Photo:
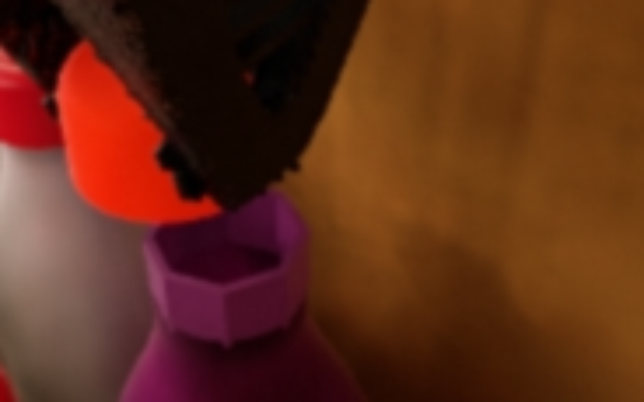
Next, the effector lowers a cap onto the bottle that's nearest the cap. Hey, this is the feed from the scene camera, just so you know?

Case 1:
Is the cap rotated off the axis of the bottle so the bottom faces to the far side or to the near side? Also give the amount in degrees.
0.1 degrees to the near side

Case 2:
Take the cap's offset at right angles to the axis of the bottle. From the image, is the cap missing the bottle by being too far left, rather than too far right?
Yes

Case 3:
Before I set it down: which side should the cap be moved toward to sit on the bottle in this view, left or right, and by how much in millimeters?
Right, 6 millimeters

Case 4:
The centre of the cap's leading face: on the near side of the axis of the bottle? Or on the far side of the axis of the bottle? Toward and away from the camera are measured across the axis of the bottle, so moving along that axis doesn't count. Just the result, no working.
Far side

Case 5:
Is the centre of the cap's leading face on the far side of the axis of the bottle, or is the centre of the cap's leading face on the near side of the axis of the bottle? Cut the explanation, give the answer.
Far side
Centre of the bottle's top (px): [224, 233]
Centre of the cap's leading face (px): [172, 152]
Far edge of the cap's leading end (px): [168, 92]
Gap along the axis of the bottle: 13 mm
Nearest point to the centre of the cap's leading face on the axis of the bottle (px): [219, 164]
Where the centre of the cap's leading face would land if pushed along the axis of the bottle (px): [180, 220]
